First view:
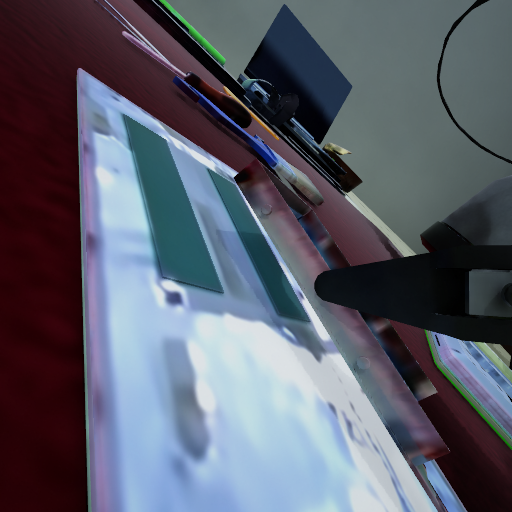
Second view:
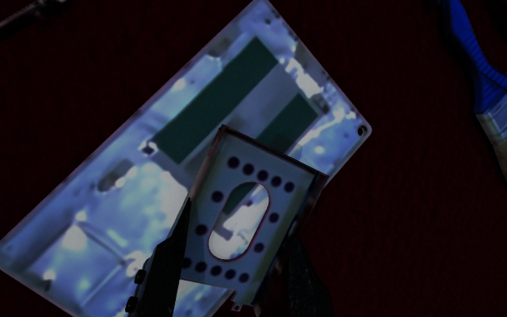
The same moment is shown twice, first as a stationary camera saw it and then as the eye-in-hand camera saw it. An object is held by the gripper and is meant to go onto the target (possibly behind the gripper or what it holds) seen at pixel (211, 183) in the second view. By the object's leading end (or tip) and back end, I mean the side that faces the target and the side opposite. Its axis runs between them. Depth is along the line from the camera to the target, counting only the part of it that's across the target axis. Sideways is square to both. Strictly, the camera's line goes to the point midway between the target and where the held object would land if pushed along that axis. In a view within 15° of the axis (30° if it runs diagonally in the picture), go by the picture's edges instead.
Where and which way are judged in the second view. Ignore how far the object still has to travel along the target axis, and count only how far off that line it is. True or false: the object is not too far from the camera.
False
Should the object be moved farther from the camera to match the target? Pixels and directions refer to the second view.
No
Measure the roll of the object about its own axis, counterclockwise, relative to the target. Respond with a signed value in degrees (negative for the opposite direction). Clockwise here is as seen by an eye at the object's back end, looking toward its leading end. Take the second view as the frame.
20
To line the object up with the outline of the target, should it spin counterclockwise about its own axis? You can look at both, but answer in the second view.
no
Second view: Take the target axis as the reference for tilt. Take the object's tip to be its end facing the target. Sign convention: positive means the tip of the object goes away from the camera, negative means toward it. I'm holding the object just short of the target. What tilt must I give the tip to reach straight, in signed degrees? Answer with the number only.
9
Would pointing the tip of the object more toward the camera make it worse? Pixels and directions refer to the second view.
Yes
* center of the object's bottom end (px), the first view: (341, 312)
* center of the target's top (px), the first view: (266, 296)
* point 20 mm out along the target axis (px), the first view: (308, 259)
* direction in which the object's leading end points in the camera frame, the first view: [-0.78, 0.56, 0.29]
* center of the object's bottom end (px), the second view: (236, 228)
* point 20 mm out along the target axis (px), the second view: (214, 190)
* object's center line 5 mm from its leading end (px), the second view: (238, 232)
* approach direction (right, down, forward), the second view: [-0.25, -0.07, 0.97]
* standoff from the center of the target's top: 10.8 mm
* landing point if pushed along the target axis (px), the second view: (233, 223)
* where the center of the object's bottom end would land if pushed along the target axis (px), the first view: (320, 328)
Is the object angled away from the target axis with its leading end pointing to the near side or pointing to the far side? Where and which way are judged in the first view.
near side
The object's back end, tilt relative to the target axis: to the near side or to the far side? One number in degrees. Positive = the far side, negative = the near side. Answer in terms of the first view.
6
